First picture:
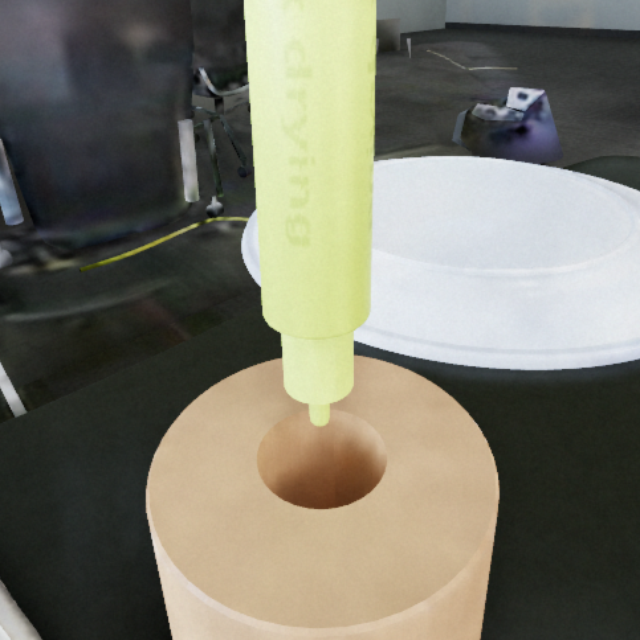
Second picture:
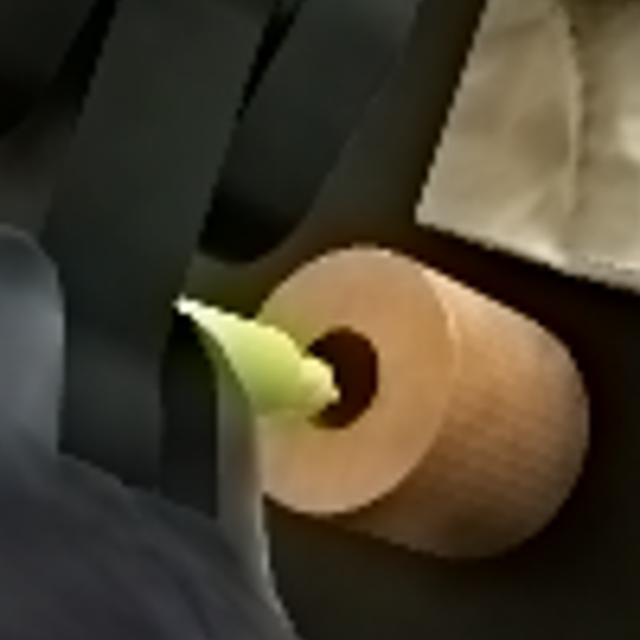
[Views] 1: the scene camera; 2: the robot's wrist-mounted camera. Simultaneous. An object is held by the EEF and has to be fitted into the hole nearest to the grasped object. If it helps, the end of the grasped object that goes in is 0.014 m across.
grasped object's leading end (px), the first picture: (320, 424)
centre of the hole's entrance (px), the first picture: (321, 453)
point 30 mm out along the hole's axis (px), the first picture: (315, 256)
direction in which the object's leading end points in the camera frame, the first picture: [0.02, 0.93, 0.37]
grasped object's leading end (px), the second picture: (335, 397)
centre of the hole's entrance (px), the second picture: (335, 379)
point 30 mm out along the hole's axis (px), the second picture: (219, 332)
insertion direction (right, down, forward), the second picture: [0.73, 0.27, 0.63]
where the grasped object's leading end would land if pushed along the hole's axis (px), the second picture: (341, 399)
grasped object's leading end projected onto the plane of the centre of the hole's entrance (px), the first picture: (320, 432)
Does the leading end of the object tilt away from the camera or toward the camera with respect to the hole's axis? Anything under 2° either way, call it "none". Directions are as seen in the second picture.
none
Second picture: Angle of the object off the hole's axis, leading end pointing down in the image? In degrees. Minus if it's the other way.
-2
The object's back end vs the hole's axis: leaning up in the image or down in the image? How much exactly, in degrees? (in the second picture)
down, 2°
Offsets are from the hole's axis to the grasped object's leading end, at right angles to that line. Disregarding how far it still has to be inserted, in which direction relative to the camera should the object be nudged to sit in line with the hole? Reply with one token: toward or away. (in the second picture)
away
